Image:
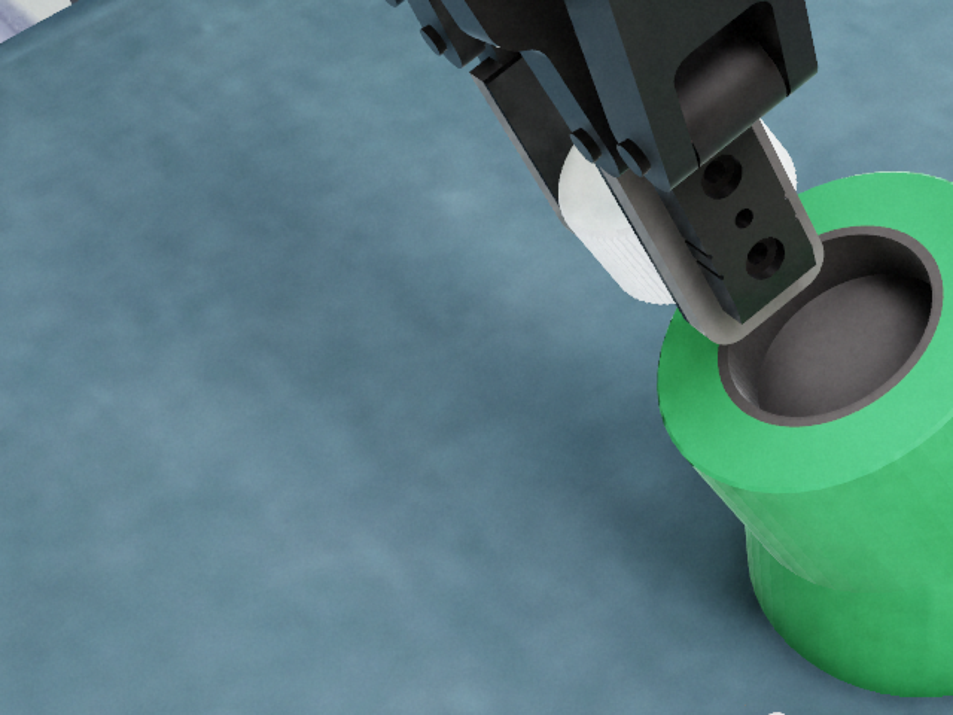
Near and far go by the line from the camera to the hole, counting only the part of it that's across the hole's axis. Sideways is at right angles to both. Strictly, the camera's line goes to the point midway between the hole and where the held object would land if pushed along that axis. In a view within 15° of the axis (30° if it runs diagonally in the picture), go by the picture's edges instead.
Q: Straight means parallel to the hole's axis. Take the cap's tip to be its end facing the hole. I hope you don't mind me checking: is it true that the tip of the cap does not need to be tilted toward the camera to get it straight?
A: Yes

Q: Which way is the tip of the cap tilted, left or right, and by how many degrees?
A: Right, 1.6 degrees

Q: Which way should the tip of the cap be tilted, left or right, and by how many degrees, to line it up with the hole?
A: Left, 1.6 degrees

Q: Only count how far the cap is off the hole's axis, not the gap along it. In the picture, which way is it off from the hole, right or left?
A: left

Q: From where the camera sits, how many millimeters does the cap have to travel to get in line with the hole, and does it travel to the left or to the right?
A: 6 mm, to the right

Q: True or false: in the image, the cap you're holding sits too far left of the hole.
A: True

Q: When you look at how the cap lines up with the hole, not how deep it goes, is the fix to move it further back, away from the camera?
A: No
